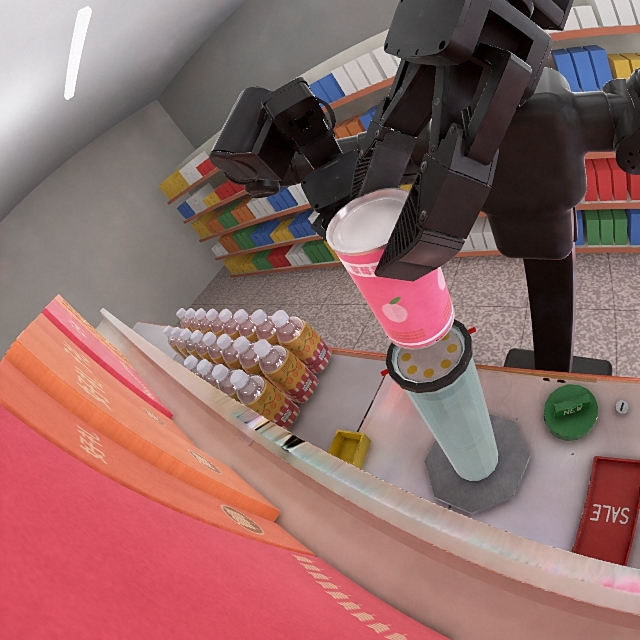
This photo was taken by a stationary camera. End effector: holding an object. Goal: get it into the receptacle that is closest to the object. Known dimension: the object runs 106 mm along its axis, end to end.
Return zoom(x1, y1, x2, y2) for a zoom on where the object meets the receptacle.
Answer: zoom(260, 160, 520, 420)
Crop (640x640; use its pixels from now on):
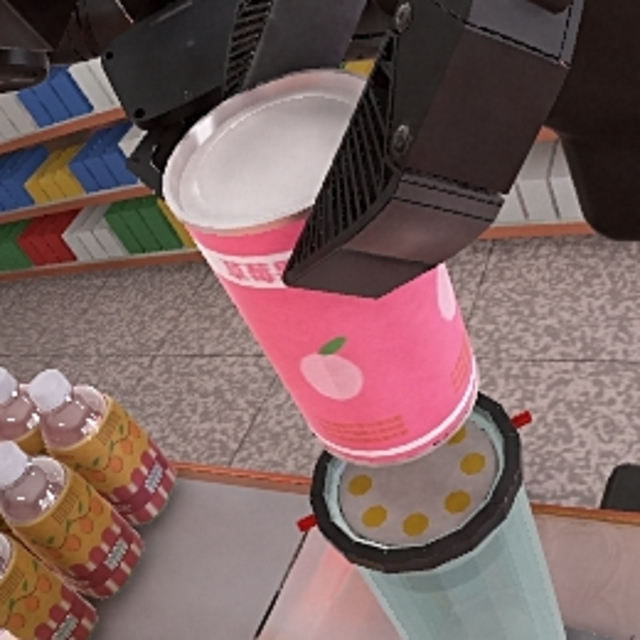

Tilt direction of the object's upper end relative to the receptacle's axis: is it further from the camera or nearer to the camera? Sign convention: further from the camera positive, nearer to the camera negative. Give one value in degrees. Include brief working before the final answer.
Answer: Leading end at [390, 387]
50 mm back along its center line: [345, 288]
If it were straight, that would be at [335, 277]
The difference has a component of 13.4 px nearer to the camera
At about 1.96 px/mm, that's 13.4 / 1.96 = 6.8 mm
Its upper end leans asin(6.8 / 50) = 8° that way, so its leading end points further from the camera
Final answer: -8

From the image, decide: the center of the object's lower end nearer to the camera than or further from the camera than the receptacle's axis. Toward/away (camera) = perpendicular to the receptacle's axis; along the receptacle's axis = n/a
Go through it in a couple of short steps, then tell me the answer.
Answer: Leading end at [390, 387], receptacle at [411, 466]
Gap along the axis ≈ 28.9 mm
Pushed straight in, it lands at [415, 440]
Its miss has a component of 21.3 px further from the camera
Scale that way ≈ 2.09 px/mm
Offset = 21.3 / 2.09 = 10.2 mm
Final answer: further
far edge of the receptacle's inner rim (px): [384, 407]
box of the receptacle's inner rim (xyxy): [326, 395, 501, 546]
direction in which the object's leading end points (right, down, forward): [0.47, 0.57, 0.67]
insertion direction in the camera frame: [0.51, 0.65, 0.57]
